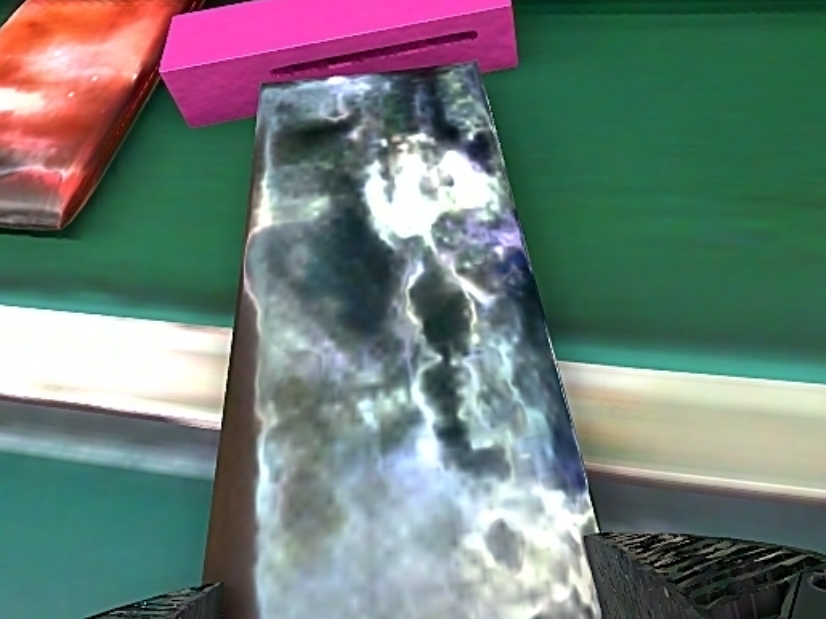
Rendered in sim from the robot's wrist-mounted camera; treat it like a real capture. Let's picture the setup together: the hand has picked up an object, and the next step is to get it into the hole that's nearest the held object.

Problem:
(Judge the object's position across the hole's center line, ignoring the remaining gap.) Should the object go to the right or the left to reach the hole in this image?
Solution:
The right

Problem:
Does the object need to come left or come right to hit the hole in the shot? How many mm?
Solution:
Right, 1.9 mm

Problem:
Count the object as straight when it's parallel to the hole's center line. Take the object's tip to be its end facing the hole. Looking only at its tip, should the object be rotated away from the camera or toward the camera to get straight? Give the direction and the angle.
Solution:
Toward the camera, 3°

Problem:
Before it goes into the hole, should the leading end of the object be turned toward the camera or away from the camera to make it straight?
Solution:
toward

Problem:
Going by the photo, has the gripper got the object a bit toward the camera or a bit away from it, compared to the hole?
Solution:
A bit toward the camera, 1.9 mm.

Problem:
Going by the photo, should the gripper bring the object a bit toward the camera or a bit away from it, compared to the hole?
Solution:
A bit away from the camera, 1.9 mm.

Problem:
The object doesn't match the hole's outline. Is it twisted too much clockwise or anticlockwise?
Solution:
clockwise

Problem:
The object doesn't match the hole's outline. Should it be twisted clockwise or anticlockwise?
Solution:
anticlockwise
